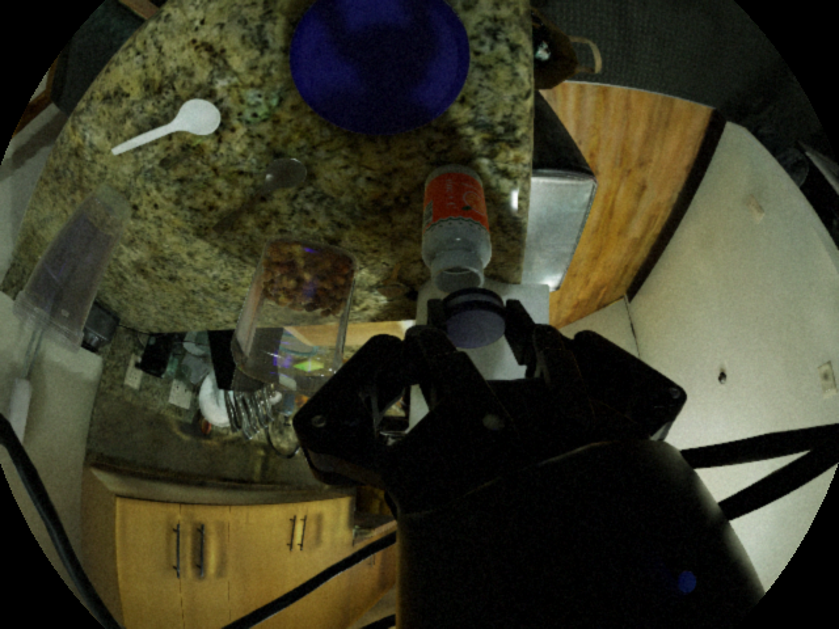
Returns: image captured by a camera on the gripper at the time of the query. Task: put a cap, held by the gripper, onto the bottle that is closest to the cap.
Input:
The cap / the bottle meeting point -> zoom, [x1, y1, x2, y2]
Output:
[390, 200, 550, 360]
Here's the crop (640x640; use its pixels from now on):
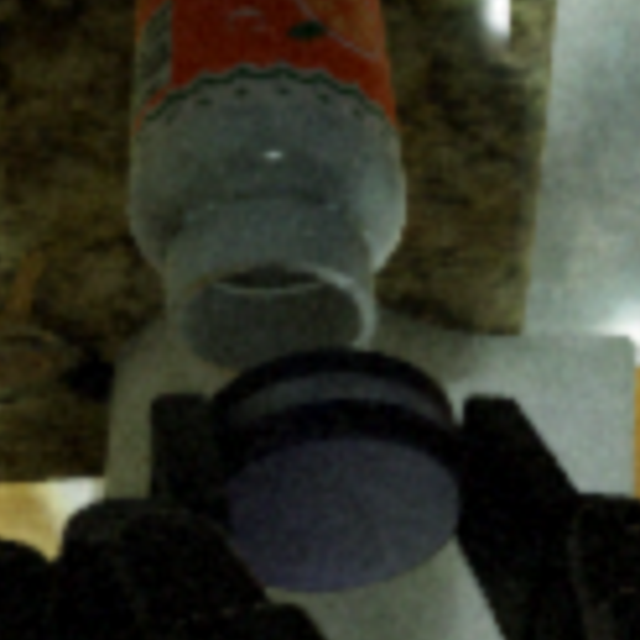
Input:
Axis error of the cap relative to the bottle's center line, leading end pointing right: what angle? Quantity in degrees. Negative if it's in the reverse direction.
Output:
-4
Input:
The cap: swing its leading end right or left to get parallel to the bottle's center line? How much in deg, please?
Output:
Right, 4°
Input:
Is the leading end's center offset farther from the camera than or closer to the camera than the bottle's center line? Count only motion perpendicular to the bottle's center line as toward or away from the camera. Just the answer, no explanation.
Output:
Closer
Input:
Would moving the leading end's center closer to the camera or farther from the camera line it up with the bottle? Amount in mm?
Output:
Farther, 10.7 mm
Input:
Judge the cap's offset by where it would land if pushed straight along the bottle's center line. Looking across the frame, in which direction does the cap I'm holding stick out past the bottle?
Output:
To the right.
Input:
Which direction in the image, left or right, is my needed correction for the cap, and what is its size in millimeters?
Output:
Left, 7.7 mm
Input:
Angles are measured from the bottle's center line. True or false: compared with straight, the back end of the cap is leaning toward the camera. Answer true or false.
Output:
true
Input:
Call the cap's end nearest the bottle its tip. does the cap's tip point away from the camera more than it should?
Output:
yes
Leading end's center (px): [323, 440]
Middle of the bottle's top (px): [270, 325]
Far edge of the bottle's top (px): [274, 382]
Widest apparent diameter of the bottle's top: 213 px
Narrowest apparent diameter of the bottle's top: 121 px
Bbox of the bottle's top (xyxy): [163, 259, 376, 382]
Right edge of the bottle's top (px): [377, 321]
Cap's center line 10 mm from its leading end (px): [330, 493]
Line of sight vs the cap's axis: 50°
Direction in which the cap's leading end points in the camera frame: [0.01, -0.77, 0.64]
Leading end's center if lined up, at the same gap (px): [274, 475]
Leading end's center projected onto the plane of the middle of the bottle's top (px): [315, 285]
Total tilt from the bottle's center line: 11°
